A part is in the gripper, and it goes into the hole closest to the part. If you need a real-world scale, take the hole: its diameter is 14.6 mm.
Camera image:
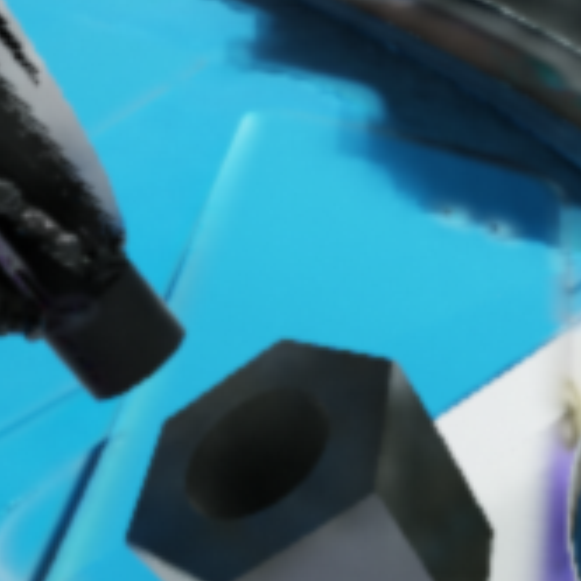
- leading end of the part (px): (138, 363)
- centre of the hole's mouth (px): (255, 451)
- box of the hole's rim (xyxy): [185, 388, 329, 519]
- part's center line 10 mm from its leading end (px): (67, 278)
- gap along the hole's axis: 8.8 mm
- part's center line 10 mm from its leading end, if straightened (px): (66, 286)
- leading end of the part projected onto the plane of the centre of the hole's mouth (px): (194, 425)

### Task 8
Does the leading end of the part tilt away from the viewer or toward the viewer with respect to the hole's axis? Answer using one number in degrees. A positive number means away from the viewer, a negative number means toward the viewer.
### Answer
-10

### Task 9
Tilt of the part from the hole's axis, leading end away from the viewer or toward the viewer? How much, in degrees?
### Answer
toward, 10°

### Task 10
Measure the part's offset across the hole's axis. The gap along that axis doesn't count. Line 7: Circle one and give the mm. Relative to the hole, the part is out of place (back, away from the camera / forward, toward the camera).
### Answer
Back, away from the camera, 9.3 mm
